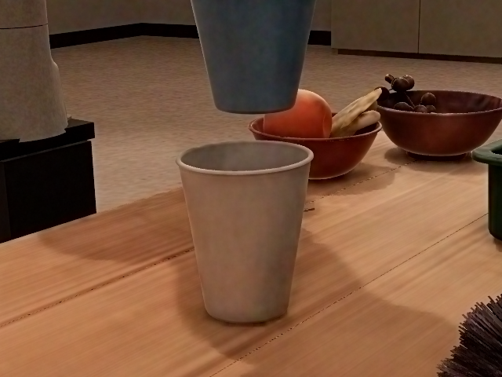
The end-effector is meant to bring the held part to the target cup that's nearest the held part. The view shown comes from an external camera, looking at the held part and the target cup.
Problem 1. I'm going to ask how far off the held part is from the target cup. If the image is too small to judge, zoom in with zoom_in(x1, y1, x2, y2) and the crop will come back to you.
zoom_in(140, 0, 400, 260)
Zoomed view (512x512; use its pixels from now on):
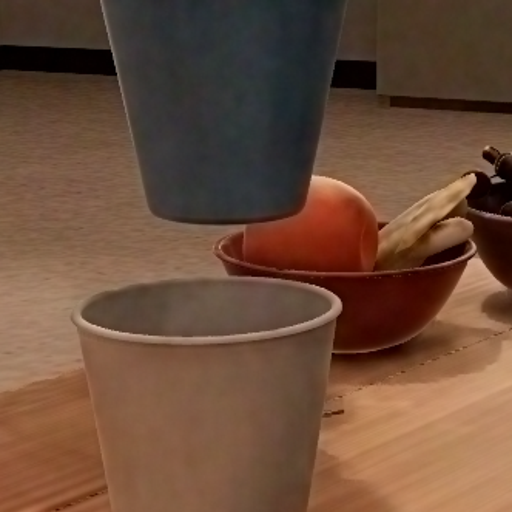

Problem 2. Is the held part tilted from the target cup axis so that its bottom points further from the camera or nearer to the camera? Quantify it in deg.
1 deg nearer

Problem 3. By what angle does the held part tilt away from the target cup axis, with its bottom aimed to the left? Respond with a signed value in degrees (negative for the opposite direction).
0

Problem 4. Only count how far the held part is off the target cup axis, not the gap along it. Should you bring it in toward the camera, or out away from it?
Out away from it

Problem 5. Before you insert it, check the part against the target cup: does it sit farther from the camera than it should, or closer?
Closer

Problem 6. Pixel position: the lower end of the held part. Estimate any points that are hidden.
[226, 212]

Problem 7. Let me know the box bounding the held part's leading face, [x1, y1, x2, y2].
[149, 199, 303, 226]

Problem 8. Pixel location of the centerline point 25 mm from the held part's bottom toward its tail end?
[225, 136]

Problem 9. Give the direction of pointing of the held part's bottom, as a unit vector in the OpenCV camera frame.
[0.02, 0.96, 0.27]

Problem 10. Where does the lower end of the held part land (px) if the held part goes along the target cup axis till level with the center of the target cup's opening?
[228, 314]

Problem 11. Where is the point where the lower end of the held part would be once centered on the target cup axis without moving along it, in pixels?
[204, 206]

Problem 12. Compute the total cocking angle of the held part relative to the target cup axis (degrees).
1
